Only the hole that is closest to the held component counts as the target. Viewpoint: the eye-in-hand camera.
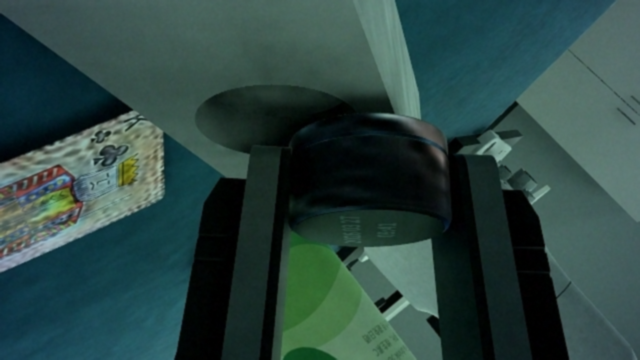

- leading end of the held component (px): x=367, y=147
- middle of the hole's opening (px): x=278, y=125
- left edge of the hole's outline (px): x=196, y=126
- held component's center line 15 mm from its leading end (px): x=368, y=227
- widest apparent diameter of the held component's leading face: 158 px
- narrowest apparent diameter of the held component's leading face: 62 px
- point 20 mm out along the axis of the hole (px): x=275, y=232
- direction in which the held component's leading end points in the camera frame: [0.01, -0.94, 0.34]
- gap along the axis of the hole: 4 mm
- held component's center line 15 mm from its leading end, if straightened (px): x=370, y=227
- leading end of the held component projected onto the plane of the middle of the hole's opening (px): x=366, y=128
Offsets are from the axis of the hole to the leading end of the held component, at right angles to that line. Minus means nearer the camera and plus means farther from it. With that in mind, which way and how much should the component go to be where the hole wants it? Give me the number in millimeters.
-1 mm
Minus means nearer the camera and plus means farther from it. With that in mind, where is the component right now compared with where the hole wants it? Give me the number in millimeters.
+1 mm
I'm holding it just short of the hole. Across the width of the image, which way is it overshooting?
To the right.
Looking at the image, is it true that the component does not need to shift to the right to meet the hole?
Yes
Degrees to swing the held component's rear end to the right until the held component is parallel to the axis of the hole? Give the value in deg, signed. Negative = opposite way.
0.7
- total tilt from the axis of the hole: 0.7 deg
